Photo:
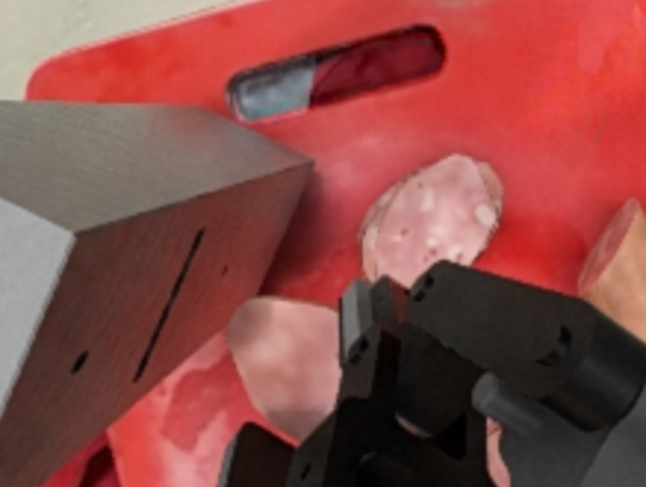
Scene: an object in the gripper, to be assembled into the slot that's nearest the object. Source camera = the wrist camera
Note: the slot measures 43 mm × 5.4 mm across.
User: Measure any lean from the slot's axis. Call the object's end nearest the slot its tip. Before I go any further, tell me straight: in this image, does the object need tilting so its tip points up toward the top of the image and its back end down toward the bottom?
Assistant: No
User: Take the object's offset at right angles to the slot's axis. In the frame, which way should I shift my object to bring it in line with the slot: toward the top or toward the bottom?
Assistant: bottom
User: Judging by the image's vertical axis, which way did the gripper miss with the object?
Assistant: Up
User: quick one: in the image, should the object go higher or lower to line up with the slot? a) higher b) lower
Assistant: b
